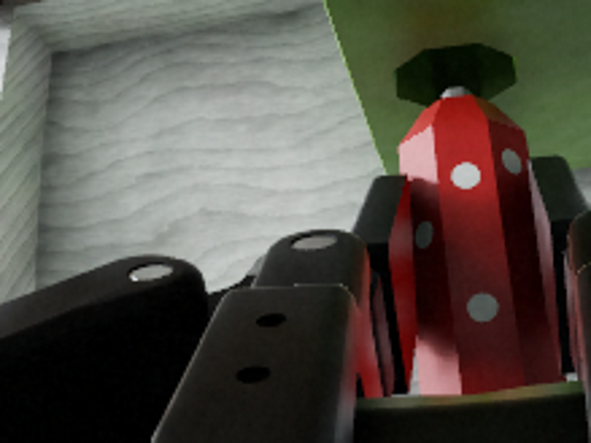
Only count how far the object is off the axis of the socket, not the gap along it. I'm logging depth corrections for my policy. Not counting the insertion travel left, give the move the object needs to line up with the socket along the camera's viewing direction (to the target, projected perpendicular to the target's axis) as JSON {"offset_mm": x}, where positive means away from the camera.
{"offset_mm": -3}
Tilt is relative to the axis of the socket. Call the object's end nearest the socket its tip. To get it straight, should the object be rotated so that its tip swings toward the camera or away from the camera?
Toward the camera
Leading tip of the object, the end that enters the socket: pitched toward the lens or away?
Away
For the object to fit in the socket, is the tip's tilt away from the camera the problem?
Yes
